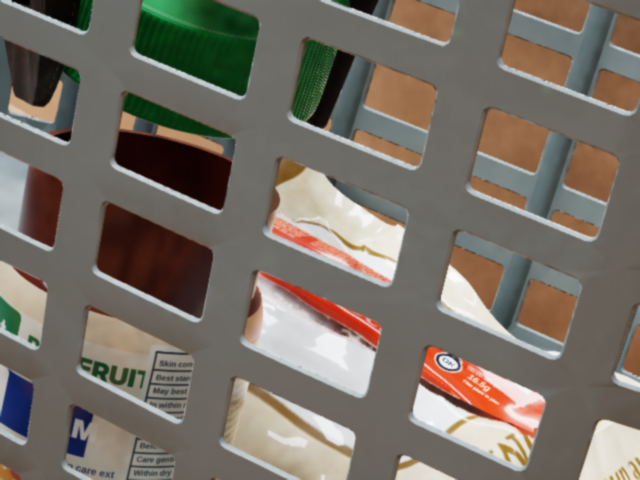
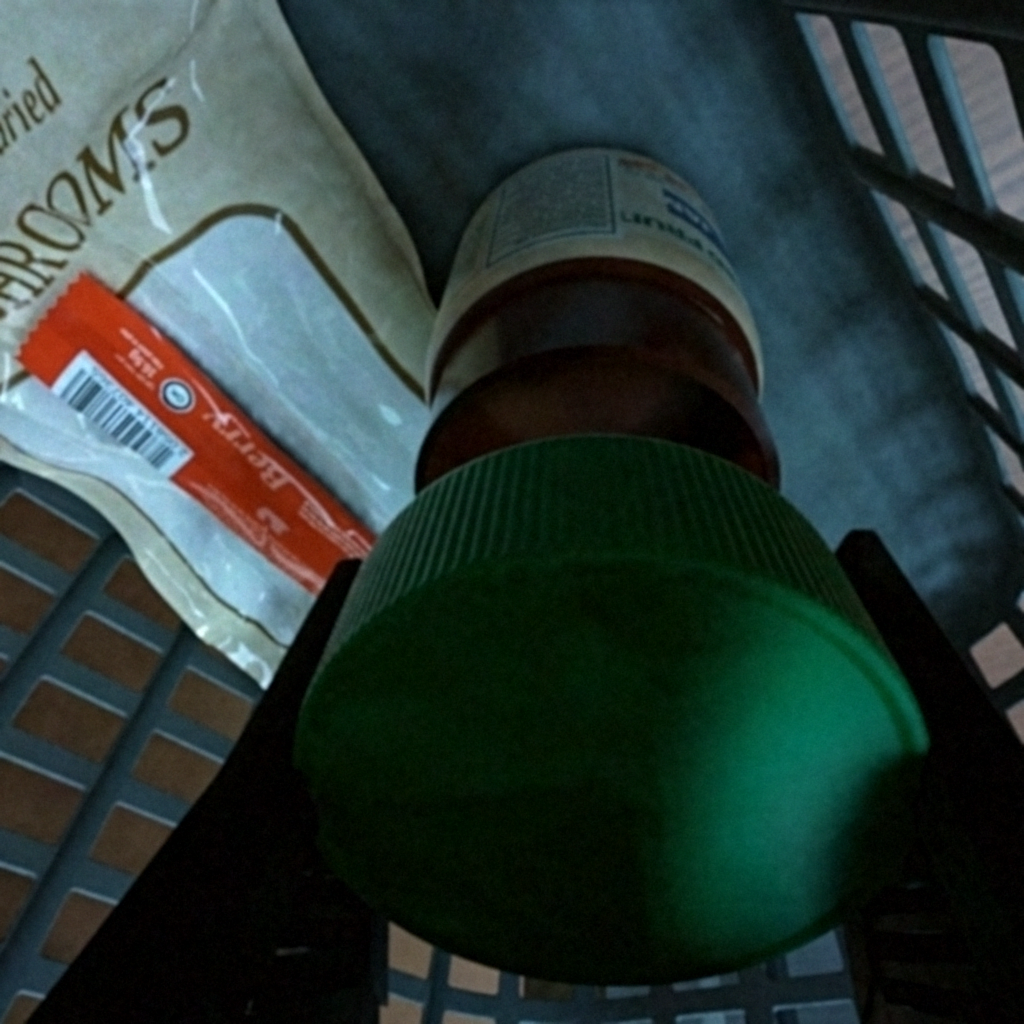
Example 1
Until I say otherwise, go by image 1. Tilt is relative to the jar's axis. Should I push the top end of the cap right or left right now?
Left
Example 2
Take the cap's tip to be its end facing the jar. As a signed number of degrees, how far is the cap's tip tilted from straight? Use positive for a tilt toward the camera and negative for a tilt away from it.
-13°
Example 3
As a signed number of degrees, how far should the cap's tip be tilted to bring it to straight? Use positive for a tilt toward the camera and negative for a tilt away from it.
+13°
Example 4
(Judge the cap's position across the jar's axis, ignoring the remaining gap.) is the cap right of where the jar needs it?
no
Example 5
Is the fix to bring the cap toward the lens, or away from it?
Toward the lens, 4.0 mm.
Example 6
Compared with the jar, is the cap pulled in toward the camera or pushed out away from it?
Pushed out
